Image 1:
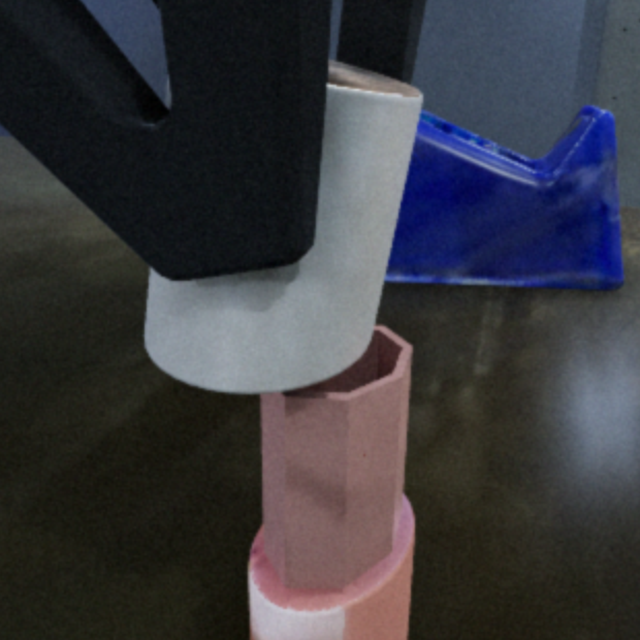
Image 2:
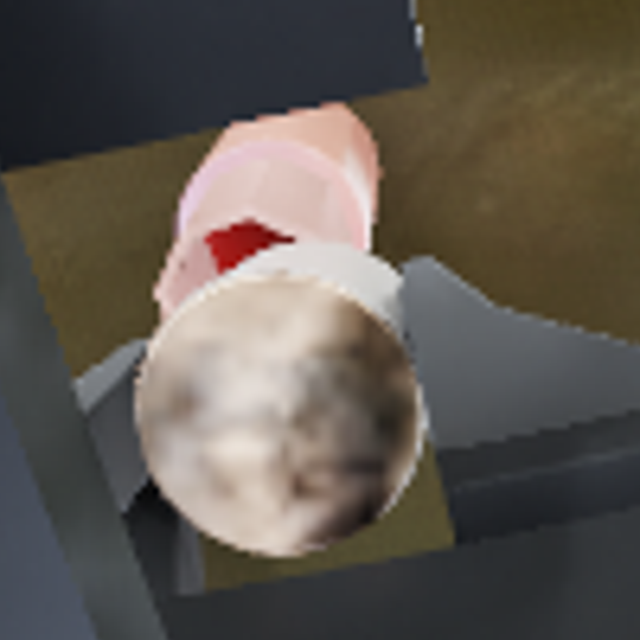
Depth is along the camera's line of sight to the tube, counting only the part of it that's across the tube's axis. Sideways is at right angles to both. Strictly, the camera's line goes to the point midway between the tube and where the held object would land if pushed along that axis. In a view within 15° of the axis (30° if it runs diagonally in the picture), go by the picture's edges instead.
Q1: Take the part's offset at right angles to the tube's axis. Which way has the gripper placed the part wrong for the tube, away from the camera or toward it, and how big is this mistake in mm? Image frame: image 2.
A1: Away from the camera, 3 mm.
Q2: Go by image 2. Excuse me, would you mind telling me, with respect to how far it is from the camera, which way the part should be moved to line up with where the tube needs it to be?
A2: Nearer the camera
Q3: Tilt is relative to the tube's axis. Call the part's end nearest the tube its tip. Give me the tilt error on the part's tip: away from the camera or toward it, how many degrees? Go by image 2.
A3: Away from the camera, 8°
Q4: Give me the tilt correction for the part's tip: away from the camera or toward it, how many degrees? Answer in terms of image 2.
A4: Toward the camera, 8°
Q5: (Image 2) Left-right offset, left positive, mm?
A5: -9 mm
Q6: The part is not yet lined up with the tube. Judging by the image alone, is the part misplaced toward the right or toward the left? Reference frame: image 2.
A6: Toward the right
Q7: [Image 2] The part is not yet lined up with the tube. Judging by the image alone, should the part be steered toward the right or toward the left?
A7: Toward the left
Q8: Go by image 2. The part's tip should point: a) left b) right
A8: a
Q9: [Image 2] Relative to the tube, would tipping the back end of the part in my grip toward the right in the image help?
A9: Yes
